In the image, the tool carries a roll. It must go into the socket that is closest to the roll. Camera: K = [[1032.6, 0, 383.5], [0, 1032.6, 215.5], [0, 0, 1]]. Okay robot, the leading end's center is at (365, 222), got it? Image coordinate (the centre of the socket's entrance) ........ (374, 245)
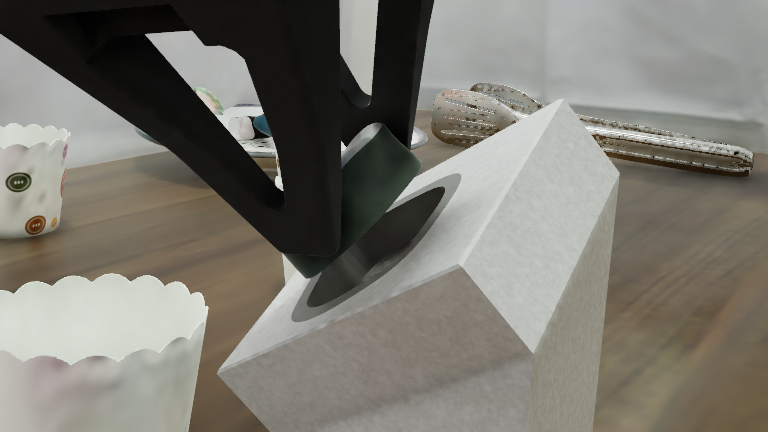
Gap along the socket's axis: 5.7 mm

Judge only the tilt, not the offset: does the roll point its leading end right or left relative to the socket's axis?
Right

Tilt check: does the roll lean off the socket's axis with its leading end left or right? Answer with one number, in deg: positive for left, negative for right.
-5
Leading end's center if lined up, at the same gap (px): (358, 226)
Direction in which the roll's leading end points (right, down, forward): [0.70, 0.71, 0.11]

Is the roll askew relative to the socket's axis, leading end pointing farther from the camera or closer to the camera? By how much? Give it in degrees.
7° closer

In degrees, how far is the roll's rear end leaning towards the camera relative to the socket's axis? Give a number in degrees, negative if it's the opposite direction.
-7
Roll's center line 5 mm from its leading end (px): (350, 207)

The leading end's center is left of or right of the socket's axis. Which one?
Right

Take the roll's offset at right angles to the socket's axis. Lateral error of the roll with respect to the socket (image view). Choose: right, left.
Right
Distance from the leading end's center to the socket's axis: 2.0 mm
